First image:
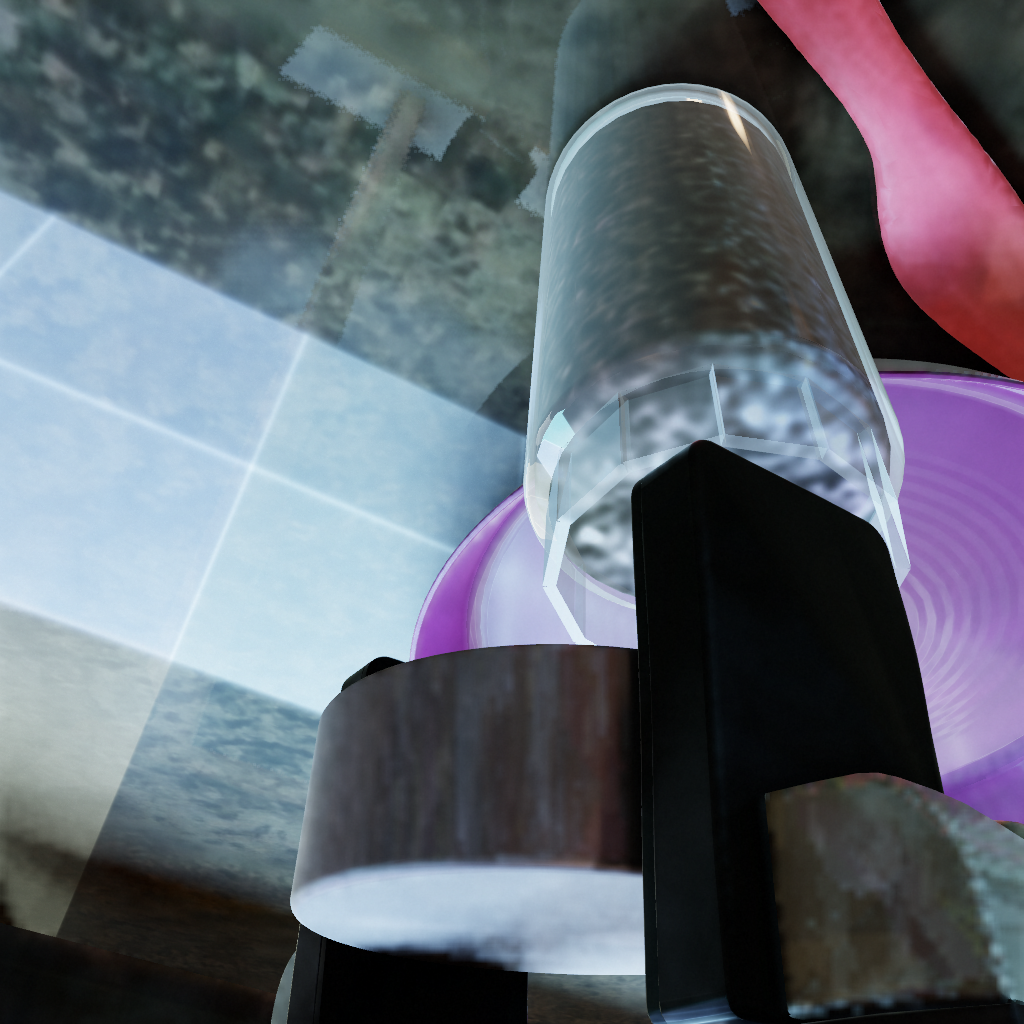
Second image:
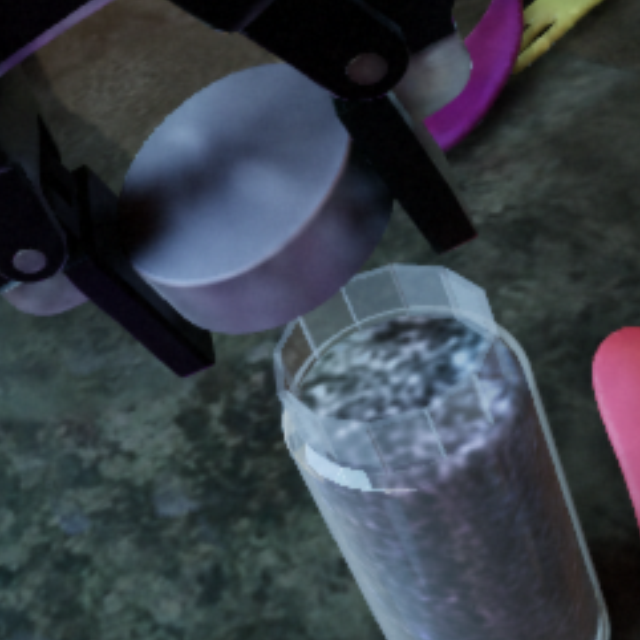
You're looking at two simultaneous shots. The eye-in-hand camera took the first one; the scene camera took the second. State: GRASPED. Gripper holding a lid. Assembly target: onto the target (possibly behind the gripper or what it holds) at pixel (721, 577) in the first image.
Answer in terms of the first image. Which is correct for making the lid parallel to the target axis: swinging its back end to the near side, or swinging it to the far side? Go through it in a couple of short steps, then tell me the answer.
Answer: Leading end at x=565, y=749
10 mm back along its center line: x=564, y=869
If it were straight, that would be at x=563, y=857
The difference has a component of 15.3 px to the far side
At about 6.26 px/mm, that's 15.3 / 6.26 = 2.4 mm
Its back end leans asin(2.4 / 10) = 14° that way, so its leading end points to the near side
So: Near side
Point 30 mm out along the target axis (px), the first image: x=760, y=849
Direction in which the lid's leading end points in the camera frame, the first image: [0.04, -0.83, 0.55]
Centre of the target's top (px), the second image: x=379, y=341
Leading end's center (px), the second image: x=272, y=221
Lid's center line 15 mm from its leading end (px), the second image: x=226, y=168
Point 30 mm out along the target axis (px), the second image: x=323, y=206
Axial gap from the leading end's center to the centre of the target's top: 21.3 mm
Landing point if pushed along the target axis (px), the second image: x=313, y=311
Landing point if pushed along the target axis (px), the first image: x=569, y=574
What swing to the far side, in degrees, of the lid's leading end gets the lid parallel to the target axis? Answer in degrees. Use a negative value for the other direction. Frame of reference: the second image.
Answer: -8
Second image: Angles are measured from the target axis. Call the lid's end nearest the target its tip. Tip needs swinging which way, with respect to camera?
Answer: Toward the camera.
